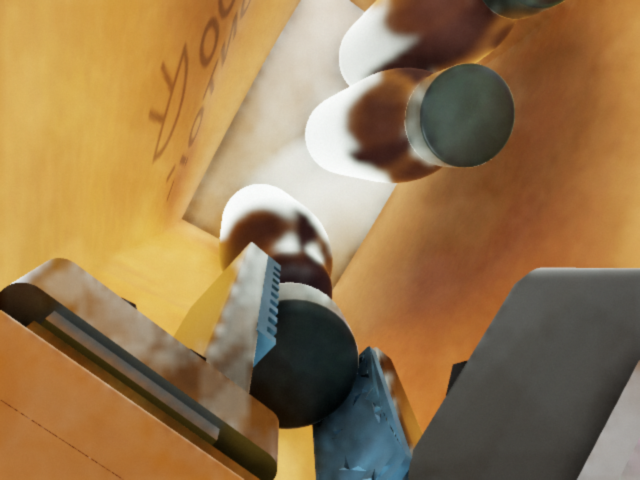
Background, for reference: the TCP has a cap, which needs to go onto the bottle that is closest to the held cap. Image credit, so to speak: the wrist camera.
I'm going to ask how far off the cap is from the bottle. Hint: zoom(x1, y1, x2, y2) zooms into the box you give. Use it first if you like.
zoom(170, 190, 410, 430)
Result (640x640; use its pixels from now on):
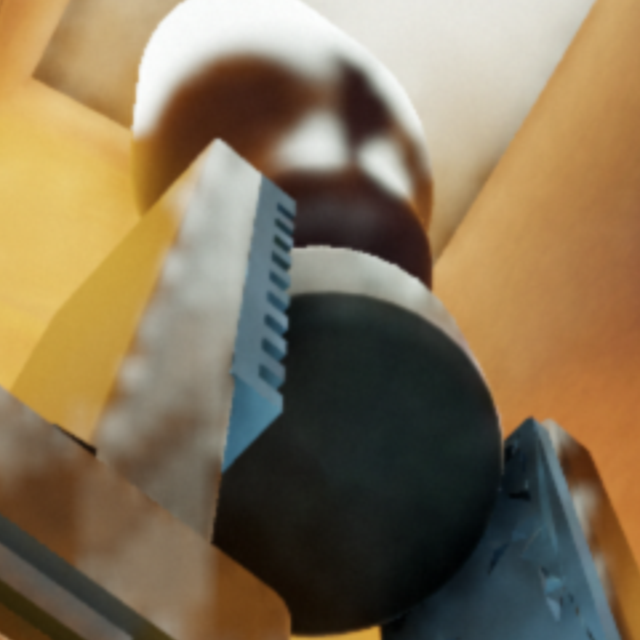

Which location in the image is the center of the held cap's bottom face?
(313, 403)

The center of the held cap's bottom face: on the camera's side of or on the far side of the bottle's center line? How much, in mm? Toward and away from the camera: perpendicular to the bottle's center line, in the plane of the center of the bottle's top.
0.7 mm to the far side

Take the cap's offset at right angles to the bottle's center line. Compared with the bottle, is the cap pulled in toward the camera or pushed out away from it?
Pushed out

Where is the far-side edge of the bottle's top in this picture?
(362, 370)

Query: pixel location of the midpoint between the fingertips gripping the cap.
(329, 391)

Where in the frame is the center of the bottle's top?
(332, 289)

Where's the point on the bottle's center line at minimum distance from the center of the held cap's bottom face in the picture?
(370, 373)

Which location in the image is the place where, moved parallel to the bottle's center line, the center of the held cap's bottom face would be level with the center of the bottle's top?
(285, 314)

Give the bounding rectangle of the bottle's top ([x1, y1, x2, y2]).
[241, 201, 421, 376]

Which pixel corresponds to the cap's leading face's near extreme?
(256, 254)

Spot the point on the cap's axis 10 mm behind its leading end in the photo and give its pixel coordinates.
(320, 449)

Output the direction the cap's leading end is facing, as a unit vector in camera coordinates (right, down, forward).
[-0.13, -0.20, 0.97]

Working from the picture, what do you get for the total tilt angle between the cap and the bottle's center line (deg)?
3
